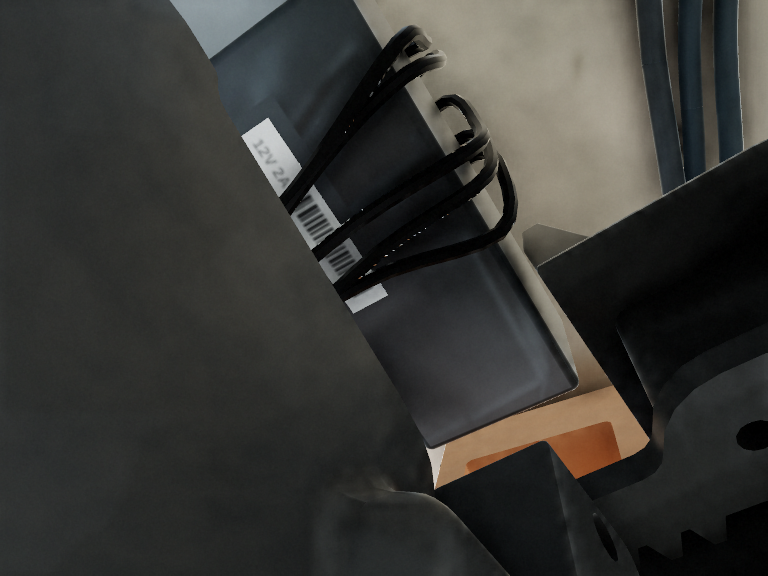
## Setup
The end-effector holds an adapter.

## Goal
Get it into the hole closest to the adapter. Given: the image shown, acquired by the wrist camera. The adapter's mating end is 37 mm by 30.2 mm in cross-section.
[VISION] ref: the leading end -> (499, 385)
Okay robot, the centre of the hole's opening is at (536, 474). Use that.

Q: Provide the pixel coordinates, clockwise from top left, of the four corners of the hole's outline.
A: (466, 461), (610, 419), (630, 492), (453, 536)
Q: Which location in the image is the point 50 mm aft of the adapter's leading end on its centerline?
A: (385, 207)
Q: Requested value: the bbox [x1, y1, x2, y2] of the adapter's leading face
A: [428, 321, 583, 455]
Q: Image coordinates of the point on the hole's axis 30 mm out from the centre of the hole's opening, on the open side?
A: (489, 364)
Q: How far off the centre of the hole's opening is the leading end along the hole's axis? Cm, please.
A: 2.4 cm
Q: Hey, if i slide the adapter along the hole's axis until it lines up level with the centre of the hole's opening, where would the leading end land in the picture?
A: (537, 474)
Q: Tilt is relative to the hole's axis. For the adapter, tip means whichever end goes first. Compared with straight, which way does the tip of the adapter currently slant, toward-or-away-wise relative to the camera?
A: Away from the camera
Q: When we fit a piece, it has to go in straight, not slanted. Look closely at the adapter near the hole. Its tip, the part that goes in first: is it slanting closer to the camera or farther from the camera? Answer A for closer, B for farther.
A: B
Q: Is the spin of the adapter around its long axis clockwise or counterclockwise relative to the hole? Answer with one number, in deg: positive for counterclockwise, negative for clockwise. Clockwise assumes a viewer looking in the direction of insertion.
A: 0
